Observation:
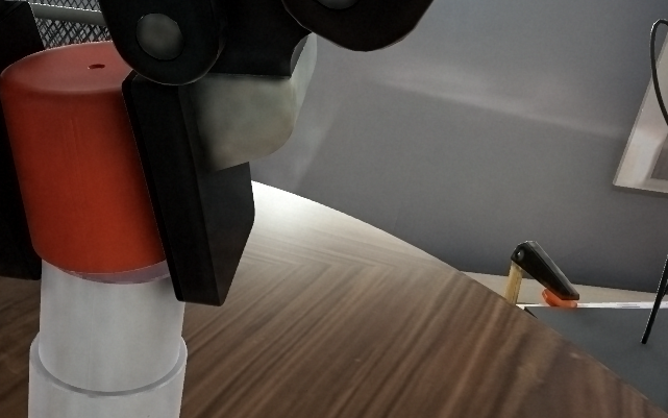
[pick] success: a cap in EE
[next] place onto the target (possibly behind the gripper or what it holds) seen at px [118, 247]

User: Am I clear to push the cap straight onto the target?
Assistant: Not yet. Swing the cap's top 11° right and 5° to the far side, pivoting on its lower end. Then guide it straight on.
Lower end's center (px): (120, 226)
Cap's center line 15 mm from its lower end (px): (107, 138)
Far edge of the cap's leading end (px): (122, 187)
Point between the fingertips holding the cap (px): (132, 248)
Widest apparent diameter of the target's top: 148 px
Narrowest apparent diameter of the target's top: 66 px
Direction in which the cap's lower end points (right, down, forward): [0.02, 0.87, 0.49]
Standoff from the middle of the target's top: 3.9 mm
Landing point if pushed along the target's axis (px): (119, 248)
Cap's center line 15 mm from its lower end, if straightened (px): (127, 135)
